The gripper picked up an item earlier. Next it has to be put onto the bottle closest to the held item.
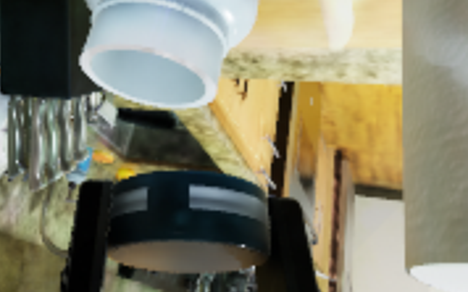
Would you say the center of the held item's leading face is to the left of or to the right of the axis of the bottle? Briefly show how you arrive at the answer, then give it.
Leading end at [187, 196], bottle at [147, 79]
Gap along the axis ≈ 24.4 mm
Pushed straight on, it lands at [205, 105]
Its miss has a component of 62.1 px right
Scale that way ≈ 3.76 px/mm
Offset = 62.1 / 3.76 = 16.5 mm
Final answer: Right
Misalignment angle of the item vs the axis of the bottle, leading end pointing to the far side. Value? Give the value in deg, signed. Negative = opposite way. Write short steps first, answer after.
If it were straight, the item would be seen about 78° from end-on
It's seen about 73° from end-on
Its back end leans 78 - 73 = 5° to the near side, so its leading end points to the far side
Final answer: 5
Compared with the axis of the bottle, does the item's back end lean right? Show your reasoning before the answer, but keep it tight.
Leading end at [187, 196]
10 mm back along its center line: [186, 240]
If it were straight, that would be at [178, 239]
The difference has a component of 7.5 px right
At about 4.26 px/mm, that's 7.5 / 4.26 = 1.8 mm
Its back end leans asin(1.8 / 10) = 10° that way, so its leading end points left
Final answer: Yes
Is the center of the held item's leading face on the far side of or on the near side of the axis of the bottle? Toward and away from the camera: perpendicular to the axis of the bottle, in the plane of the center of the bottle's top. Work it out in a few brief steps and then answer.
Leading end at [187, 196], bottle at [147, 79]
Gap along the axis ≈ 24.4 mm
Pushed straight on, it lands at [205, 105]
Its miss has a component of 11.5 px to the far side
Scale that way ≈ 1.45 px/mm
Offset = 11.5 / 1.45 = 7.9 mm
Final answer: Far side
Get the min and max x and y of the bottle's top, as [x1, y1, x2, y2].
[79, 43, 216, 108]
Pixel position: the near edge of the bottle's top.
[150, 47]
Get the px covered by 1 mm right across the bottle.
3.8
